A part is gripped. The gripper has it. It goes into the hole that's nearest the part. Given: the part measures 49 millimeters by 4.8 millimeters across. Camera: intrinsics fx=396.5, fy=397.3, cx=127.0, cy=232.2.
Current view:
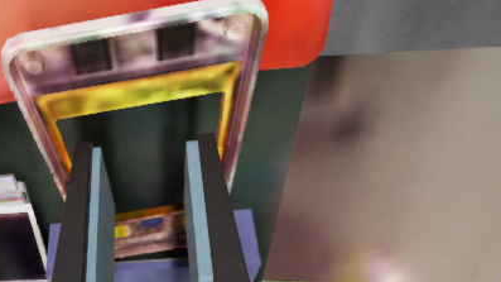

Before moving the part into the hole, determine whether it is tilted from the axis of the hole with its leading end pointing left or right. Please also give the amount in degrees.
1° left
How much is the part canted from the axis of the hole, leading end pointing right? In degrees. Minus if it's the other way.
-1
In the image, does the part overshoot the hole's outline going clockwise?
No.
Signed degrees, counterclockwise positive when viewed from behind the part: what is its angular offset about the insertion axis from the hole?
+6
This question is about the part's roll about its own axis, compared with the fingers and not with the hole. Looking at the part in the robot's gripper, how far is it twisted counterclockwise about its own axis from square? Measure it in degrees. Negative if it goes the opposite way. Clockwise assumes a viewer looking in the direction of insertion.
7
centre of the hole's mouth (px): (149, 249)
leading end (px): (154, 246)
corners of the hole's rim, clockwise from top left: (83, 243), (217, 234), (220, 255), (82, 263)
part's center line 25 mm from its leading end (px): (151, 215)
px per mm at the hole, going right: 2.6
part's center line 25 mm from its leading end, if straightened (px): (149, 215)
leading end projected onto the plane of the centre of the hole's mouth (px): (155, 248)
